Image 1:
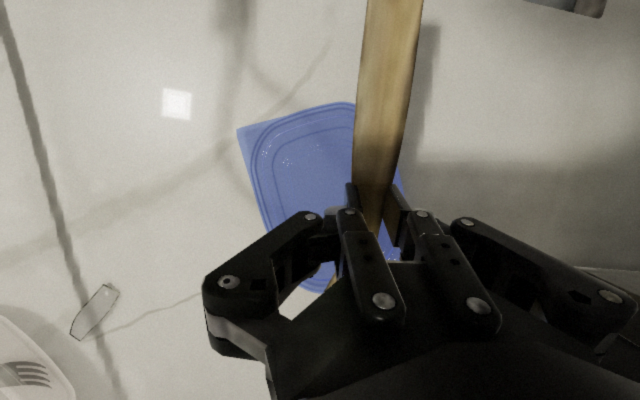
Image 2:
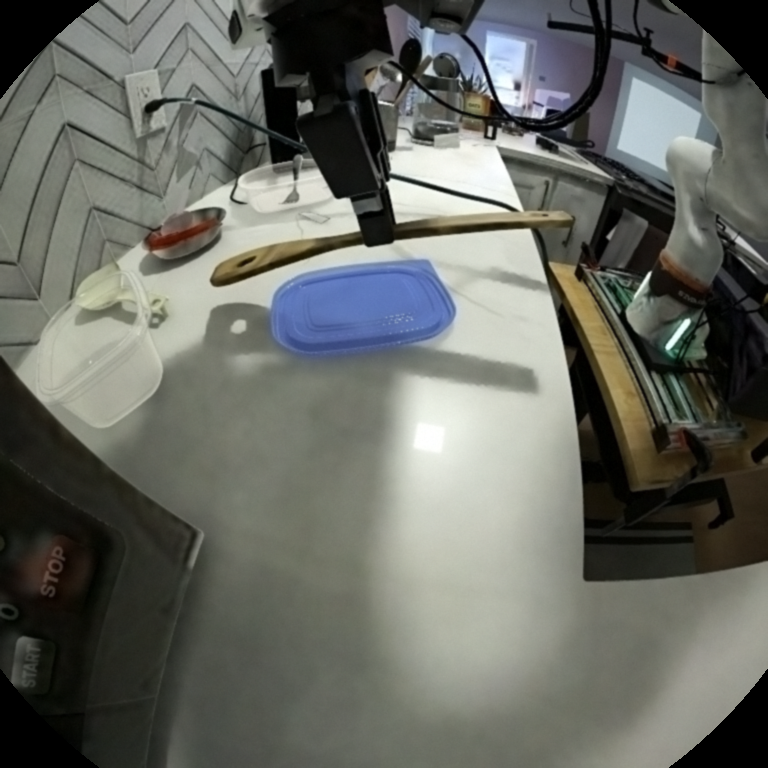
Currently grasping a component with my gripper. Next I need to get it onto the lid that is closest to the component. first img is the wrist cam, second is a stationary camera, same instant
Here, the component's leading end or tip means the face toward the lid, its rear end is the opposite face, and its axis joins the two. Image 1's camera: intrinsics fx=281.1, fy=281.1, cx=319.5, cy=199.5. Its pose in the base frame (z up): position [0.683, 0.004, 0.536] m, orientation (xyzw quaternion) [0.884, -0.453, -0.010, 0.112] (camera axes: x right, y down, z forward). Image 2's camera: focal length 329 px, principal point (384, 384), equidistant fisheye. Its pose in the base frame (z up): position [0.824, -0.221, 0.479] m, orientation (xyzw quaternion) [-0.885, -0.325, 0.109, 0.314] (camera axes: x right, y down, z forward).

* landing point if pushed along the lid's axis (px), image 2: (364, 309)
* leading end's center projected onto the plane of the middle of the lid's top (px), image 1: (351, 198)
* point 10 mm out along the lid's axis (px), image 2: (360, 289)
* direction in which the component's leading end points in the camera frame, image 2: [0.21, 0.70, 0.68]
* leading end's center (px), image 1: (369, 218)
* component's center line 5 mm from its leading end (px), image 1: (371, 222)
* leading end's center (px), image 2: (362, 243)
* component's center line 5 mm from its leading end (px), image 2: (361, 237)
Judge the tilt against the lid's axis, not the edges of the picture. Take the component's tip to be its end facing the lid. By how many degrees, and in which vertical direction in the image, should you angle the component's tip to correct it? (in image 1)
13° down
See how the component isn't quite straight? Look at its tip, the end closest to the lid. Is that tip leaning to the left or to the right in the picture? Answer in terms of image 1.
Right
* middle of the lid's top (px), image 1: (333, 204)
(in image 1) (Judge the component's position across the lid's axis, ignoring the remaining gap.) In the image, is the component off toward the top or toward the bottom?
Top
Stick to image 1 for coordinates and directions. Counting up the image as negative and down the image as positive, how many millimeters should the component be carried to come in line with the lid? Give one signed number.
+4.9 mm
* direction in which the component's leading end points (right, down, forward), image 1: [0.02, -0.43, 0.90]
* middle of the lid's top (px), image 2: (361, 298)
